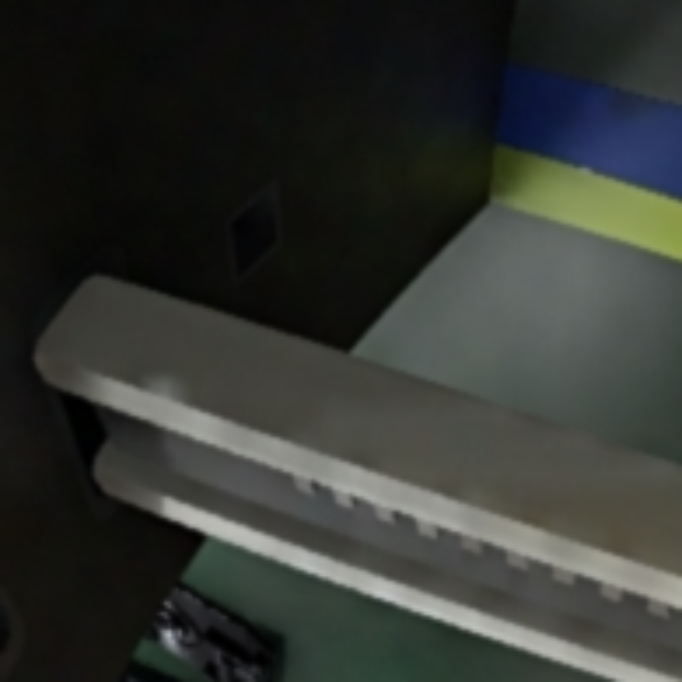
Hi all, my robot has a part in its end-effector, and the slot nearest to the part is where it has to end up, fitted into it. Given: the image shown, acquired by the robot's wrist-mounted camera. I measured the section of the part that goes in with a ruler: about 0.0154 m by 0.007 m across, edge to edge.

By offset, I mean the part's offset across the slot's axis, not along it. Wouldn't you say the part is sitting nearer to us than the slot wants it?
Yes
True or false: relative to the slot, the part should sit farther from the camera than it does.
True
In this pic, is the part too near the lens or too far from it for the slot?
Too near
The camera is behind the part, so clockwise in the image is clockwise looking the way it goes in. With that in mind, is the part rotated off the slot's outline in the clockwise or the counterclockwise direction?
It's rotated off in the counterclockwise direction.
